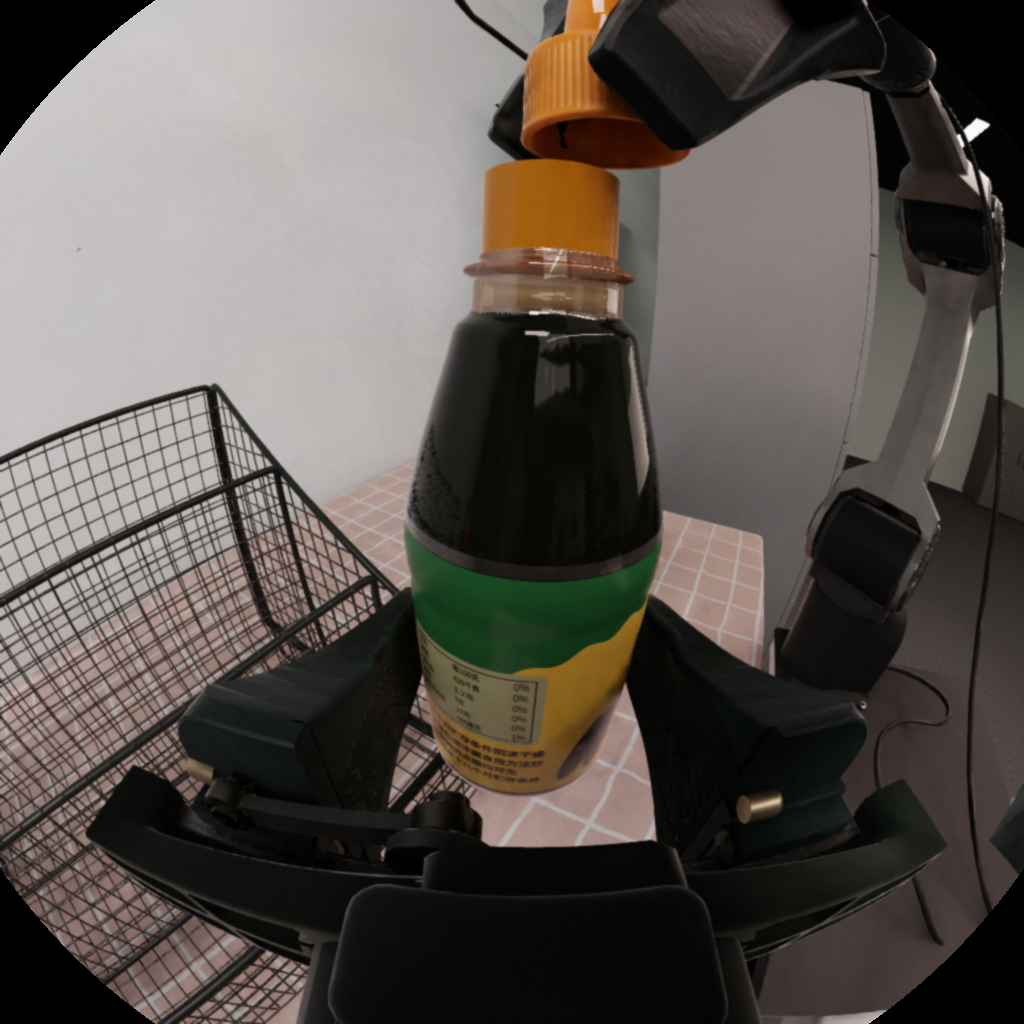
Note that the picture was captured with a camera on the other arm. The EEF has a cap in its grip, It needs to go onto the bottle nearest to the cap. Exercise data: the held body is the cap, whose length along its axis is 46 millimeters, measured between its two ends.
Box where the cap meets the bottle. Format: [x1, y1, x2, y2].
[380, 0, 800, 420]
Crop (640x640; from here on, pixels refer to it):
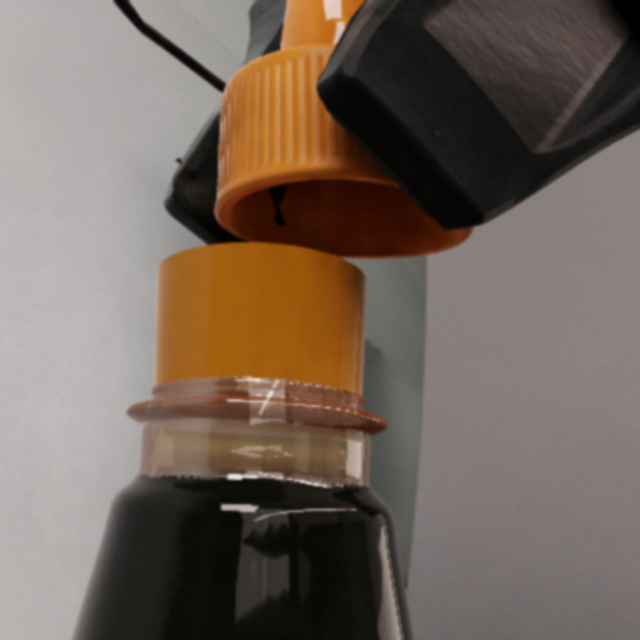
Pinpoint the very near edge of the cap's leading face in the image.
(354, 174)
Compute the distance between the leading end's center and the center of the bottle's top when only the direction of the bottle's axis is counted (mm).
8 mm
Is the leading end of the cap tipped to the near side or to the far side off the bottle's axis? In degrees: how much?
Far side, 1°
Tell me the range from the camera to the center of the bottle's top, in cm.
8.8 cm
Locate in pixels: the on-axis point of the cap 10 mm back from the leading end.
(343, 158)
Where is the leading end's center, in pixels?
(344, 223)
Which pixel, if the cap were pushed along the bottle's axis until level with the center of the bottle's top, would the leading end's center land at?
(344, 280)
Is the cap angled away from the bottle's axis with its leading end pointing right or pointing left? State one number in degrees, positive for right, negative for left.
1
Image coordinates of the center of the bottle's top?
(261, 275)
